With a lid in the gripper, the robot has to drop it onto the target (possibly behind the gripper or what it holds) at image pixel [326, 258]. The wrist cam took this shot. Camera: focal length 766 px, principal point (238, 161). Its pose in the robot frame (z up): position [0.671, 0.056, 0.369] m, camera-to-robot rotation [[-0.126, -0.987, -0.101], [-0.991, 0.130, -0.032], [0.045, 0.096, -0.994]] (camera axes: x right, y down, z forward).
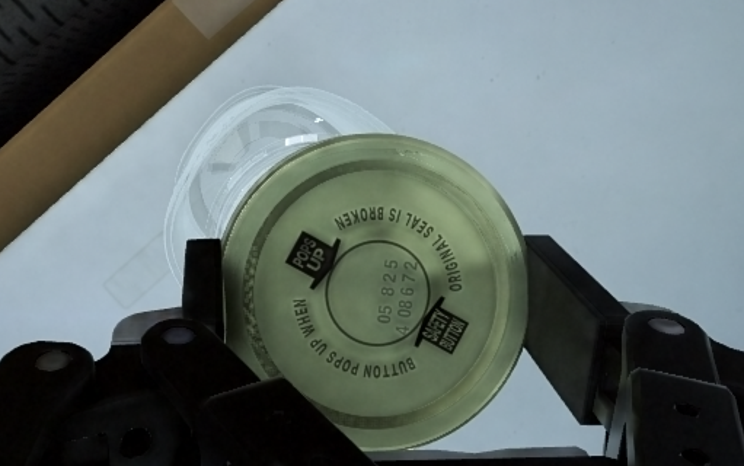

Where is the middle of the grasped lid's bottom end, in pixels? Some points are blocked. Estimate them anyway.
(365, 285)
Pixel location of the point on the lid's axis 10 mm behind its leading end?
(376, 293)
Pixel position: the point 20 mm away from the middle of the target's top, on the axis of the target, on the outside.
(339, 277)
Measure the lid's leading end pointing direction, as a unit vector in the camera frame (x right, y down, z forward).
[-0.05, 0.00, 1.00]
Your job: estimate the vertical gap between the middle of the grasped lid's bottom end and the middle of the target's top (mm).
34.8 mm
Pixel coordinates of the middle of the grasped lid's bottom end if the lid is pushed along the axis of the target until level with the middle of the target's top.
(337, 251)
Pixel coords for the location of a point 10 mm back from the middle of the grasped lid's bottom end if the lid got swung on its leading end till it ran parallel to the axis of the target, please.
(375, 298)
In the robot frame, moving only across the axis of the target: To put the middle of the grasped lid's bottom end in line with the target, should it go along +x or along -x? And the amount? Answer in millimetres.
-x, 1.4 mm
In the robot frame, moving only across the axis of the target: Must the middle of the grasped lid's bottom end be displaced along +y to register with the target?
yes
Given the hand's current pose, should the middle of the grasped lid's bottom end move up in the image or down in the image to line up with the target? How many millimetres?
down, 1.8 mm
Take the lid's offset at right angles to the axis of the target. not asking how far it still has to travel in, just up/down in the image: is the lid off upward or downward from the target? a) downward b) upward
b
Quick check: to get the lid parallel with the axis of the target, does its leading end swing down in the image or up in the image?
up
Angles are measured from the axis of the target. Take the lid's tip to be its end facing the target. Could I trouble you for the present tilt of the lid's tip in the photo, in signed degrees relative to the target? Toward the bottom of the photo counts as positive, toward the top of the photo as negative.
+5°
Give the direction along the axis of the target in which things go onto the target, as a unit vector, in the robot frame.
[0.00, 0.00, -1.00]
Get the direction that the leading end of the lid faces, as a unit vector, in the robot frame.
[-0.09, 0.02, -1.00]
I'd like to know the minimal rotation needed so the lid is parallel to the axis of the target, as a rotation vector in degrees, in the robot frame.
[-1, -5, 0]
